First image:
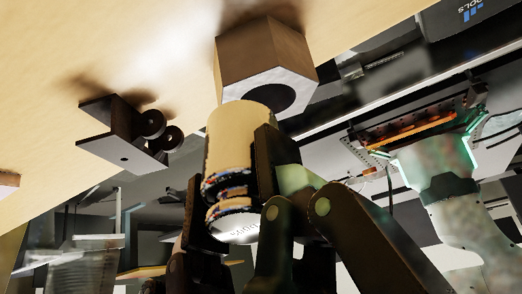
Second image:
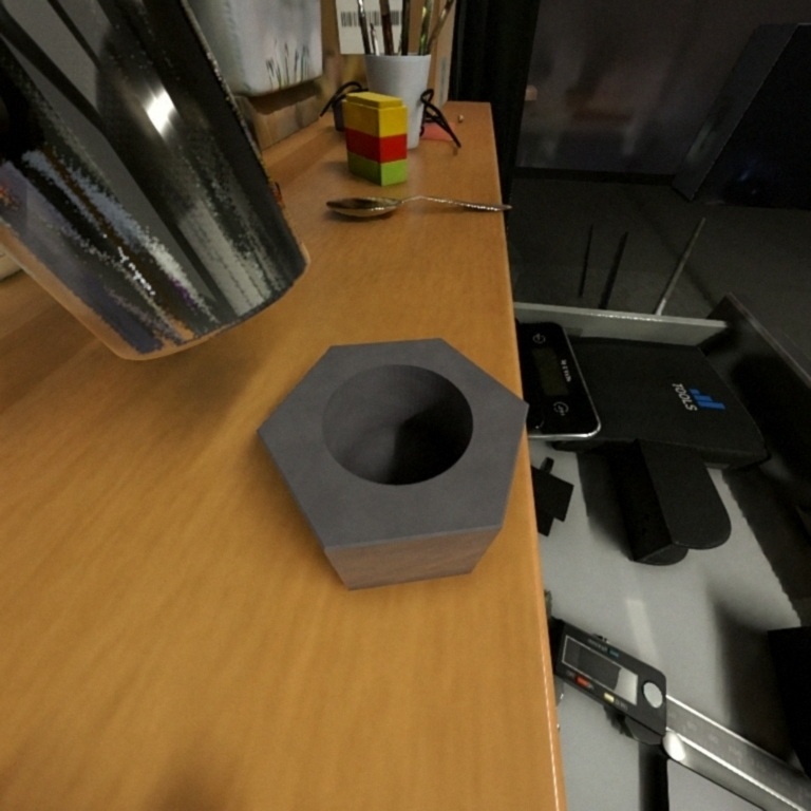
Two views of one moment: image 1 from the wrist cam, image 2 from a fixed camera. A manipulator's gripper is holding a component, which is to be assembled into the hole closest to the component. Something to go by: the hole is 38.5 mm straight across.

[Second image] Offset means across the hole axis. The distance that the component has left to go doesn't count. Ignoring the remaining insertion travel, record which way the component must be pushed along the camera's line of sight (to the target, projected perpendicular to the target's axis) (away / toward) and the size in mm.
Toward, 14.5 mm
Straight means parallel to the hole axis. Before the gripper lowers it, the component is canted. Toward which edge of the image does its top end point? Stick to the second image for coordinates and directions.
Left
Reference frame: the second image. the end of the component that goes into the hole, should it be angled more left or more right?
left
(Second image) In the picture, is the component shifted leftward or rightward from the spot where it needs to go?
It's shifted leftward.
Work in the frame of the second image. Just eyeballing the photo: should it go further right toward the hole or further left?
It should go further right.
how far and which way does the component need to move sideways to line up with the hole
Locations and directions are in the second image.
30.4 mm right
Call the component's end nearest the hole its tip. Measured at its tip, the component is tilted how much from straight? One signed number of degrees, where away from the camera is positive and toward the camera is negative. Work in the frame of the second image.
-12.3°
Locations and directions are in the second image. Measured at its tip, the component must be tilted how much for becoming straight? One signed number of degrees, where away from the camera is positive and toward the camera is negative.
+12.3°
